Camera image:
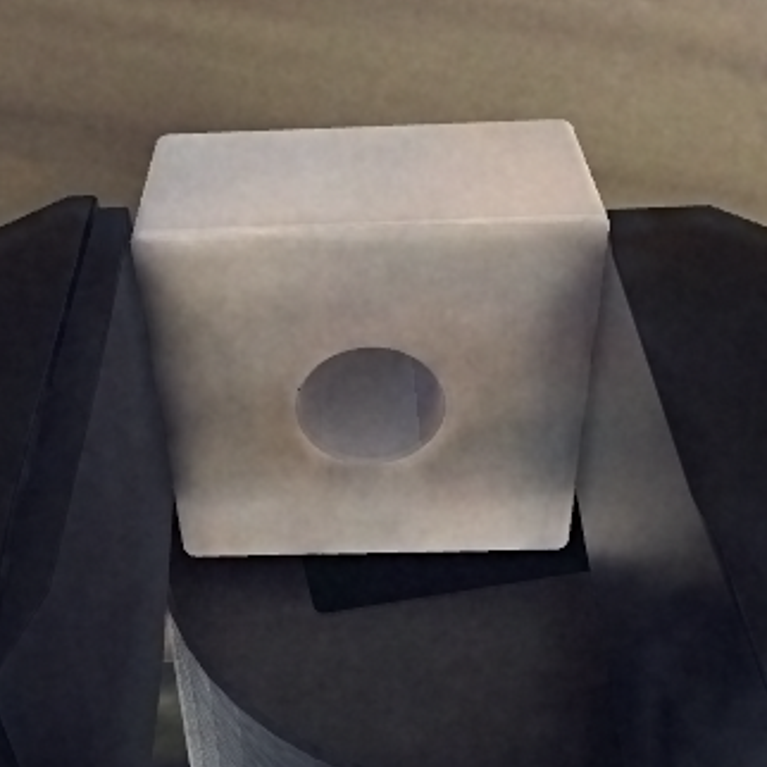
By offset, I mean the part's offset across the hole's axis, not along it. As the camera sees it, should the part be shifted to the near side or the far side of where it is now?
the far side
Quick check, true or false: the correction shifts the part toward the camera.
False
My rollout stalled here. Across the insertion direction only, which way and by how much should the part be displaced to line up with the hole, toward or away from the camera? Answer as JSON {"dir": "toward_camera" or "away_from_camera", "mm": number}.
{"dir": "away_from_camera", "mm": 2.5}
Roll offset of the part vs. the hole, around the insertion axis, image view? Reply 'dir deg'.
cw 11
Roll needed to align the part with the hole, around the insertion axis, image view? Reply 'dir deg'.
ccw 11
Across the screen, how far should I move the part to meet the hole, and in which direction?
9.0 mm to the right
